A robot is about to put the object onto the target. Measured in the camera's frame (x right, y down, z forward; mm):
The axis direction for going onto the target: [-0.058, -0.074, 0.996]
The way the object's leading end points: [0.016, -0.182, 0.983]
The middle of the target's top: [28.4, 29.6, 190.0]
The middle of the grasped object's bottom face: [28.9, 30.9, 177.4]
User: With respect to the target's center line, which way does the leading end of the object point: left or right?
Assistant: Right
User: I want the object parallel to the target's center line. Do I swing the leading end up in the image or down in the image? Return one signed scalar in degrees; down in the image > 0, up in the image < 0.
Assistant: 6
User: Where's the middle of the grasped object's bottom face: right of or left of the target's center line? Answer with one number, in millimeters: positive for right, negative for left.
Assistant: -0.2
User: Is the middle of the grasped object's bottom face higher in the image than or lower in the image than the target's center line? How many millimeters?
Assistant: 0.4 mm lower
